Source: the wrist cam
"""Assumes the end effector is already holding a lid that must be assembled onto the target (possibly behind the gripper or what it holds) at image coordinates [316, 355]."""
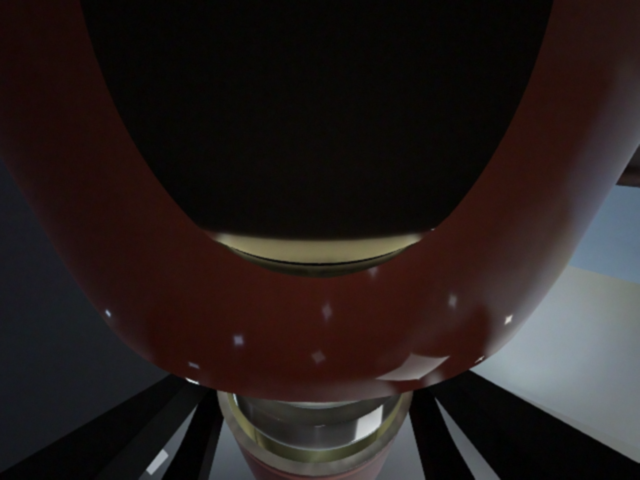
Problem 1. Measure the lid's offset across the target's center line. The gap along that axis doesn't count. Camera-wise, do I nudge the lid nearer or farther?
nearer
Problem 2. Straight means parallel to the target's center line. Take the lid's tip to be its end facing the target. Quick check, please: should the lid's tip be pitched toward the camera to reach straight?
No
